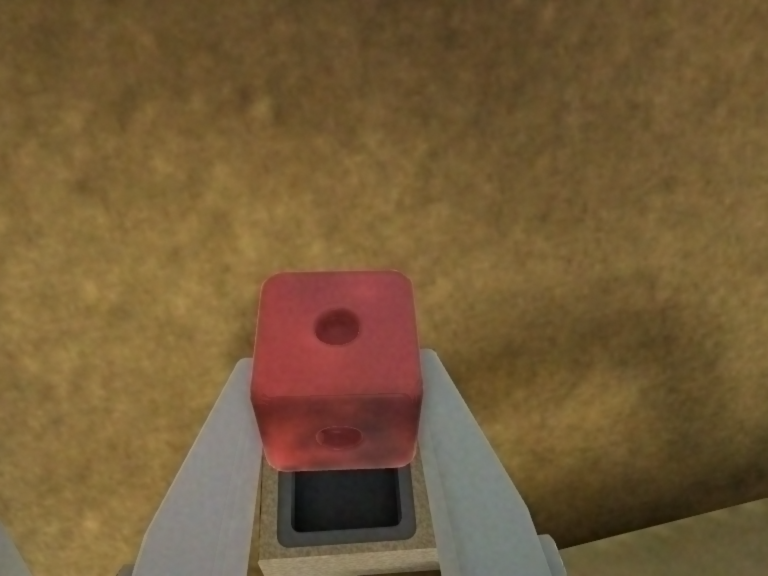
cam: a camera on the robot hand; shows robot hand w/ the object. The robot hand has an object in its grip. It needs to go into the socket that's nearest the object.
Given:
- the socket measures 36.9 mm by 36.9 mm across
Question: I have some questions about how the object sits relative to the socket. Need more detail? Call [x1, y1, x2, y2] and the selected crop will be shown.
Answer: [160, 236, 500, 576]
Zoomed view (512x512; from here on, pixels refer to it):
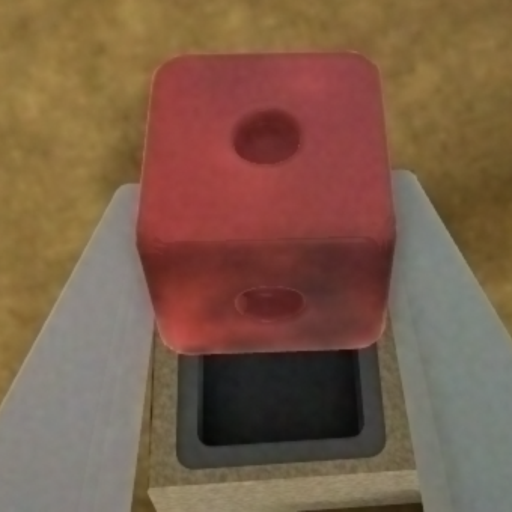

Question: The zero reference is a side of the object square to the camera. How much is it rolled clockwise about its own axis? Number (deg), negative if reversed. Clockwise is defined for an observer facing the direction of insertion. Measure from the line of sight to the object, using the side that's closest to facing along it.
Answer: 3

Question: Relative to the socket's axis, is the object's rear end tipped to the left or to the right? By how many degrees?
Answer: 1° left

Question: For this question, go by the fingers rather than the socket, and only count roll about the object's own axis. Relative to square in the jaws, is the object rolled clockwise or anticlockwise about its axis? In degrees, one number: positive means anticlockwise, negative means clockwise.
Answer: -2

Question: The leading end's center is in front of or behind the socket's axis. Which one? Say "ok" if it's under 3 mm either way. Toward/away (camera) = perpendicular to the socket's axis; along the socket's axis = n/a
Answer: in front

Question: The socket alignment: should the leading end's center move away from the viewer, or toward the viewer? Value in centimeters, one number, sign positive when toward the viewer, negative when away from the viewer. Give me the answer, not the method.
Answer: -1.04

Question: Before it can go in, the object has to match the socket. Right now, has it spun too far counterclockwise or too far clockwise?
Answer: clockwise

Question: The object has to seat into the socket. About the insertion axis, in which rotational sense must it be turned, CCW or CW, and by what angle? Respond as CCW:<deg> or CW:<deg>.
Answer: CCW:2

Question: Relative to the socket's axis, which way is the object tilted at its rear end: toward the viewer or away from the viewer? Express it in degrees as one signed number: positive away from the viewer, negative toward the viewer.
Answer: 5

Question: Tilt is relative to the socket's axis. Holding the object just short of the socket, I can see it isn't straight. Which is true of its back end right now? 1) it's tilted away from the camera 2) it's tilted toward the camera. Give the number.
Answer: 1

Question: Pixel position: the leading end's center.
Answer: (273,260)

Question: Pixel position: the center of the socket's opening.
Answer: (278,359)

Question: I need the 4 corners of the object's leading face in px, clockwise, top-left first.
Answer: (178,180), (367,175), (381,352), (164,360)

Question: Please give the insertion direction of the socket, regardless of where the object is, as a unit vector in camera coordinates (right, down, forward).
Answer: [-0.04, 0.60, 0.80]

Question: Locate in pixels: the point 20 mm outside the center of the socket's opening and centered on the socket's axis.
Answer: (277,326)

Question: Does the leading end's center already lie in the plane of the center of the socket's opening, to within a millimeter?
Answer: no

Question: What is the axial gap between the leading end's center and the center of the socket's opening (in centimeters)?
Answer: 7.36

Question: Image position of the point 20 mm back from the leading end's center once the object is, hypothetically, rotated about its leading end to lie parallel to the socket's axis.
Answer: (271,199)

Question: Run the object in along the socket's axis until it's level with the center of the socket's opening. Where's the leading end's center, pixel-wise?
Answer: (278,404)

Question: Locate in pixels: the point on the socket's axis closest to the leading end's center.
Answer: (274,203)

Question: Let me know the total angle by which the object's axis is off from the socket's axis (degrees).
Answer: 5

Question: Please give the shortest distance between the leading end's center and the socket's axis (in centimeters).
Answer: 1.04
